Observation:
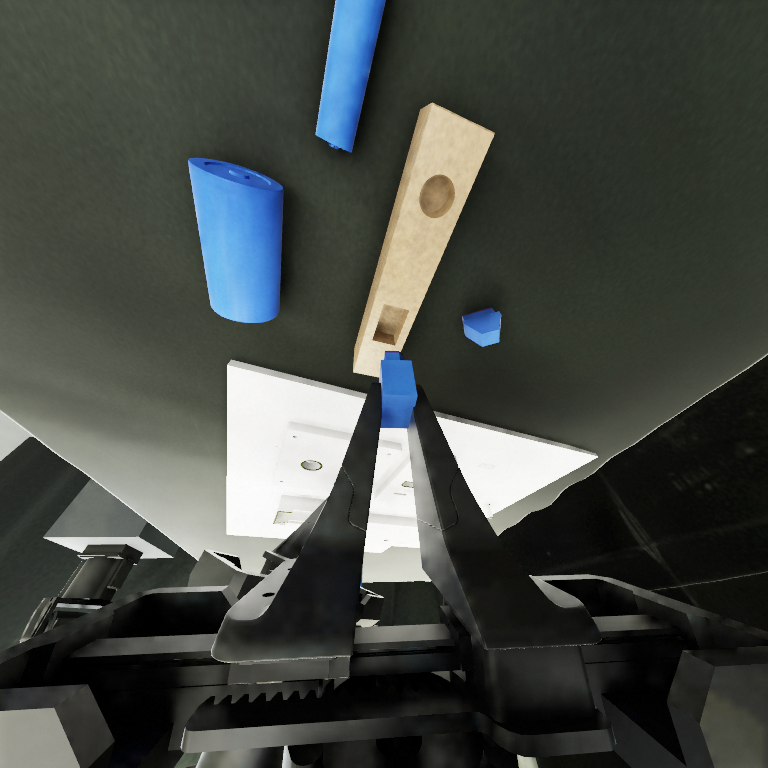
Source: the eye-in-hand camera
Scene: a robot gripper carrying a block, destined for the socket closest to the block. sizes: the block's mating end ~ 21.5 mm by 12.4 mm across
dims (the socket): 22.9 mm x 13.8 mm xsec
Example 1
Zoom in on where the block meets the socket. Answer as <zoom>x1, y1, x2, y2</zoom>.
<zoom>260, 270, 450, 460</zoom>
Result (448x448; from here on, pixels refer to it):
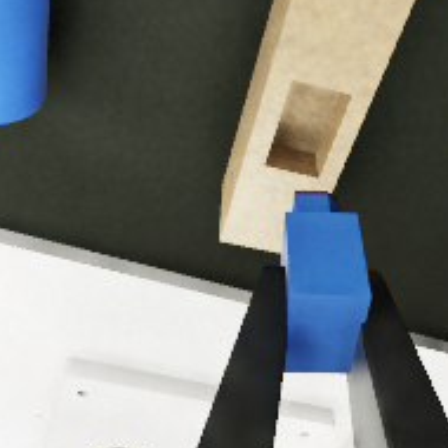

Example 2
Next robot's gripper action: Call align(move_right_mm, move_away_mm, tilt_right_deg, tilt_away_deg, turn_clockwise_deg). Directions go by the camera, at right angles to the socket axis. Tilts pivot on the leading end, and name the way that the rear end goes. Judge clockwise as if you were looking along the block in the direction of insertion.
align(1.0, -1.1, 0, -3, 13)

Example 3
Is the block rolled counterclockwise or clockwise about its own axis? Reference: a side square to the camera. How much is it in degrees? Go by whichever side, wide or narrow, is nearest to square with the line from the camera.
Clockwise, 9°

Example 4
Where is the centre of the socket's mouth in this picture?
[306, 132]

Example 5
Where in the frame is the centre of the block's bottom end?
[311, 224]

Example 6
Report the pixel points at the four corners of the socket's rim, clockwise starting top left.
[292, 79], [352, 95], [318, 178], [264, 165]

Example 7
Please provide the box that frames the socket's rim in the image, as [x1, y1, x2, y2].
[264, 79, 352, 178]

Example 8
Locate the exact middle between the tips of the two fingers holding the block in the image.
[310, 276]

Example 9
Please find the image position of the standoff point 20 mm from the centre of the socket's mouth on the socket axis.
[312, 183]

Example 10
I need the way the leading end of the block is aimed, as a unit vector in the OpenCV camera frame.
[-0.04, -0.73, 0.68]

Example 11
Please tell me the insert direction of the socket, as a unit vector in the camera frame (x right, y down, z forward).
[-0.04, -0.69, 0.72]

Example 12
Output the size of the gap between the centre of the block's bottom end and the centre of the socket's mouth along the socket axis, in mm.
31.8 mm

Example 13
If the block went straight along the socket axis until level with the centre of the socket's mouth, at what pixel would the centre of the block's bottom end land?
[302, 136]
